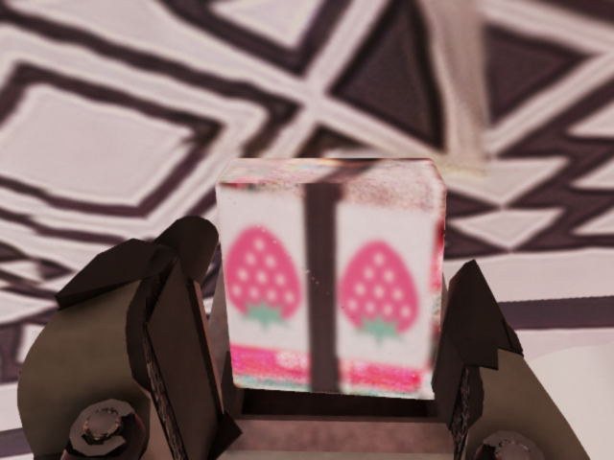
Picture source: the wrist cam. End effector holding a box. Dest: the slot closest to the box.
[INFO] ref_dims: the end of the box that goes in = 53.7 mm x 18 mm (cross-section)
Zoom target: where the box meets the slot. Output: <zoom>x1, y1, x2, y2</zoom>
<zoom>200, 120, 540, 460</zoom>
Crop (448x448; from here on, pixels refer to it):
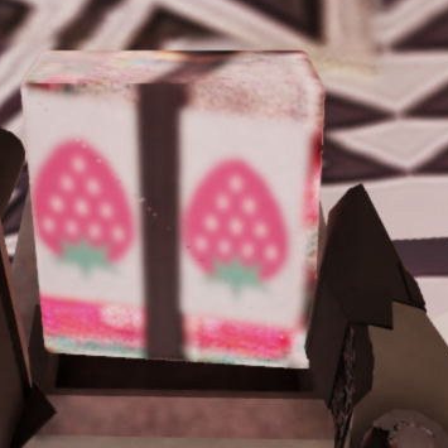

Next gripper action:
Swing the box's back end 16° towards the camera, pivoting on its leading end. Then guide it straight in.

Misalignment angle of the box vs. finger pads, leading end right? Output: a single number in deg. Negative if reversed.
-4
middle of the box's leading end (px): (177, 332)
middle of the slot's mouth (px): (177, 349)
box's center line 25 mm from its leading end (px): (184, 230)
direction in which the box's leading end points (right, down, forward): [-0.03, 0.91, 0.41]
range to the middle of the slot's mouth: 16.0 cm
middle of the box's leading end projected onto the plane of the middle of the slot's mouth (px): (177, 348)
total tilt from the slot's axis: 16°
